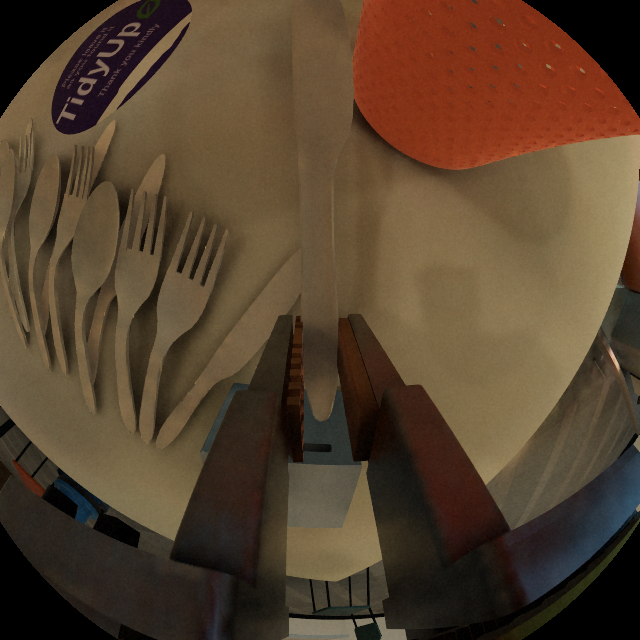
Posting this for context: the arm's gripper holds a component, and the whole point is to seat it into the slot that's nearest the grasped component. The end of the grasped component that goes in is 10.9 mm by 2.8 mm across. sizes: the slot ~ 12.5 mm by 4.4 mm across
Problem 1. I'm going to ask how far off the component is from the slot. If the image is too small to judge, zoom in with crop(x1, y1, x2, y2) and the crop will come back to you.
crop(230, 340, 380, 490)
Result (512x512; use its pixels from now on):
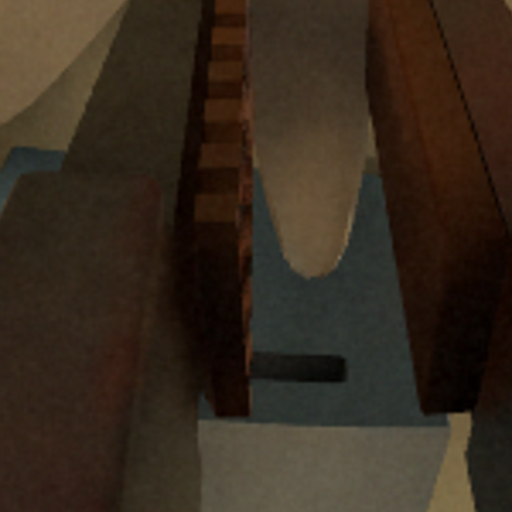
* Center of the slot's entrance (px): [289, 367]
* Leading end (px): [314, 270]
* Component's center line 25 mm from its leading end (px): [308, 69]
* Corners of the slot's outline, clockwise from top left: [231, 350], [345, 355], [348, 383], [229, 378]
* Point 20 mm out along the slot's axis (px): [306, 221]
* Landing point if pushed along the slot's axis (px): [304, 348]
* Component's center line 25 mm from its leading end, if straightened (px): [340, 54]

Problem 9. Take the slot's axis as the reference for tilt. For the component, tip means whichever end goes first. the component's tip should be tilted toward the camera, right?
yes

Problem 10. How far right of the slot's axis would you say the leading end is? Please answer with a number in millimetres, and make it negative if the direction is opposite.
1.4

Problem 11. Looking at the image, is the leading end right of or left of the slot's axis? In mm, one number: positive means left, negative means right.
-1.4

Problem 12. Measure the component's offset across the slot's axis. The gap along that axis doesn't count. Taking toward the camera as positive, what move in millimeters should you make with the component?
3.3 mm

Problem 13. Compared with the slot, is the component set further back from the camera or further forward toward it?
Further back

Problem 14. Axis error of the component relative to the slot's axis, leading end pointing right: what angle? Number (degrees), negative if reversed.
6

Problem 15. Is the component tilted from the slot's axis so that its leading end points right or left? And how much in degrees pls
Right, 6°
